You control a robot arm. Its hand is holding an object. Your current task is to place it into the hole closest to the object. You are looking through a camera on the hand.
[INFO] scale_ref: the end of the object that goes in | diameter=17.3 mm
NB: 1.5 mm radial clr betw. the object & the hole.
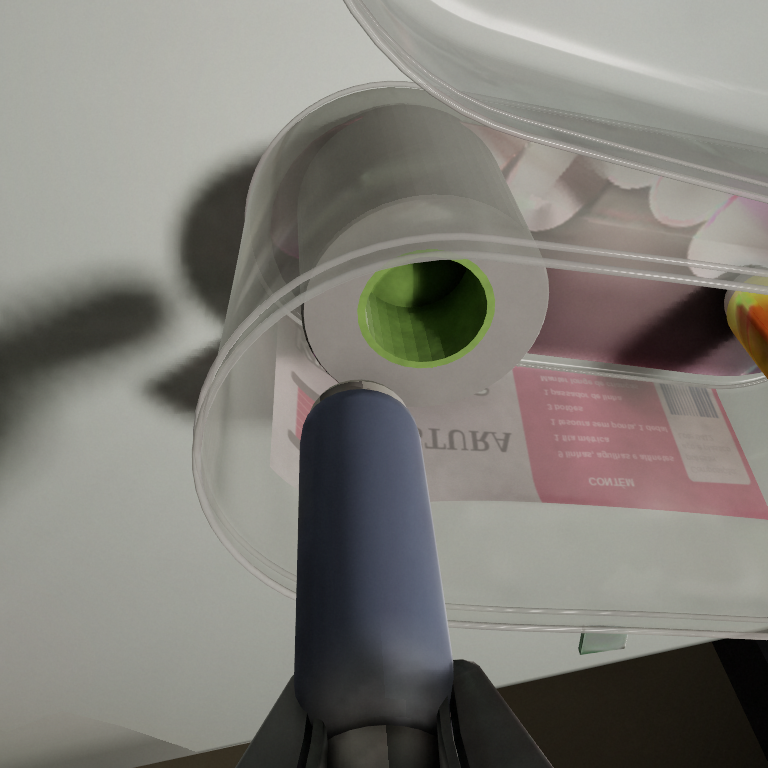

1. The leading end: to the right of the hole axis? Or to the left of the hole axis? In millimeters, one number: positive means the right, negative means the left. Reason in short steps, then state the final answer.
Leading end at (358,419), hole at (426,311)
Gap along the axis ≈ 21.9 mm
Pushed straight in, it lands at (349,334)
Its miss has a component of 80.2 px to the left
Scale that way ≈ 6.1 px/mm
Offset = 80.2 / 6.1 = 13.1 mm
Final answer: -13.1

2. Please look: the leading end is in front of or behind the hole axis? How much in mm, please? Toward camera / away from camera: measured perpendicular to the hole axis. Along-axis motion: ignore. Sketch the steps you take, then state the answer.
Leading end at (358,419), hole at (426,311)
Gap along the axis ≈ 21.9 mm
Pushed straight in, it lands at (349,334)
Its miss has a component of 9.2 px away from the viewer
Scale that way ≈ 5.07 px/mm
Offset = 9.2 / 5.07 = 1.8 mm
Final answer: 1.8 mm behind

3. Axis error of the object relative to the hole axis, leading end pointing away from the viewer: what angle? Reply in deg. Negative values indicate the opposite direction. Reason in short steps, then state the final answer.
Leading end at (358,419)
50 mm back along its center line: (386,722)
If it were straight, that would be at (394,737)
The difference has a component of 15.7 px toward the viewer
At about 5.57 px/mm, that's 15.7 / 5.57 = 2.8 mm
Its tail end leans asin(2.8 / 50) = 3° that way, so its leading end points away from the viewer
Final answer: +3

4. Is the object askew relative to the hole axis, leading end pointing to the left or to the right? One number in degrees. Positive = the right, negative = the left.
0
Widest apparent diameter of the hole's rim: 122 px
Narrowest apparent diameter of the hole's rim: 103 px
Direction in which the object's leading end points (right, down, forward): [-0.08, -0.56, 0.82]
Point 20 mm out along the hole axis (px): (444,386)
